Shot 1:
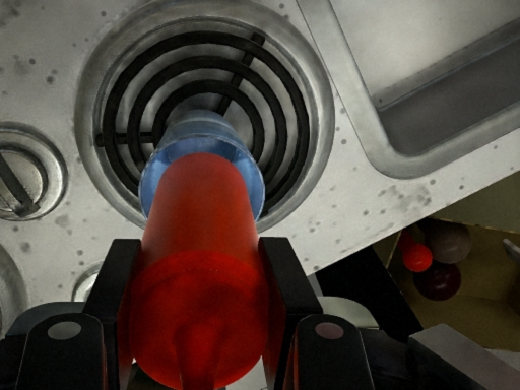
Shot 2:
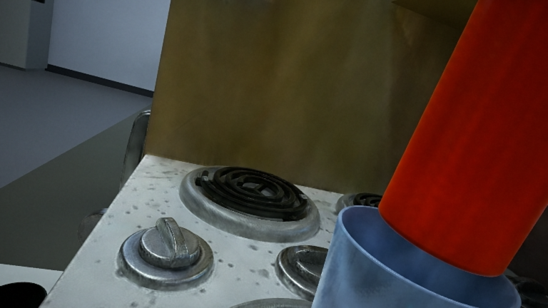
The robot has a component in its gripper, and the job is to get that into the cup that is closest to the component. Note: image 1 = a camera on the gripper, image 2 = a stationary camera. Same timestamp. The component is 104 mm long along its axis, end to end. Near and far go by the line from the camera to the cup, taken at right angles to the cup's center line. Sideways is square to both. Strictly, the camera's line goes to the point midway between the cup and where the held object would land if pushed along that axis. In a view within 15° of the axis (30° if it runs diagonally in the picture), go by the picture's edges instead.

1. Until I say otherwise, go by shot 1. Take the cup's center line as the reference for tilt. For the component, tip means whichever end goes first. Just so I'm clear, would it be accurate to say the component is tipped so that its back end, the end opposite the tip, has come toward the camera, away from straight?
Yes
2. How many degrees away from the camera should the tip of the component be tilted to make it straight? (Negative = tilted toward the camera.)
-4.1°
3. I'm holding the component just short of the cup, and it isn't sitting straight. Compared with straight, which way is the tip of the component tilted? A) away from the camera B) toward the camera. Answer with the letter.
A
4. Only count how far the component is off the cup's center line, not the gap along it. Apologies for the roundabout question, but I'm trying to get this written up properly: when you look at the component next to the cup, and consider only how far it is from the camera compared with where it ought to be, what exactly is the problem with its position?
It's too close to the camera
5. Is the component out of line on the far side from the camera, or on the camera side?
On the camera side, 2.1 mm.
